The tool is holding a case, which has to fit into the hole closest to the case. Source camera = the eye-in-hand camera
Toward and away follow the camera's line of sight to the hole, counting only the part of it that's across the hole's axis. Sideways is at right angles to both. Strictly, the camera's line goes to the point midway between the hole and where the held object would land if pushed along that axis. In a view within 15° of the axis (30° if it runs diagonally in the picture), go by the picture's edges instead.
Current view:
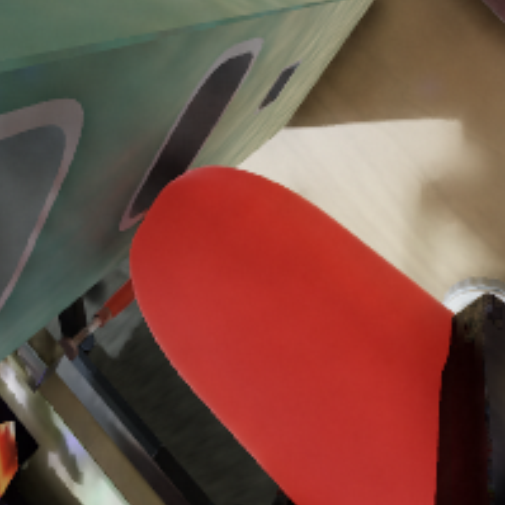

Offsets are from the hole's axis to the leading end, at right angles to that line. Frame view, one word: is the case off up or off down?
down
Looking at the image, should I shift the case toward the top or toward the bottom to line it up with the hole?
Shift it toward the top of the image.
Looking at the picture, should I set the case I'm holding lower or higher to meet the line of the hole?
higher
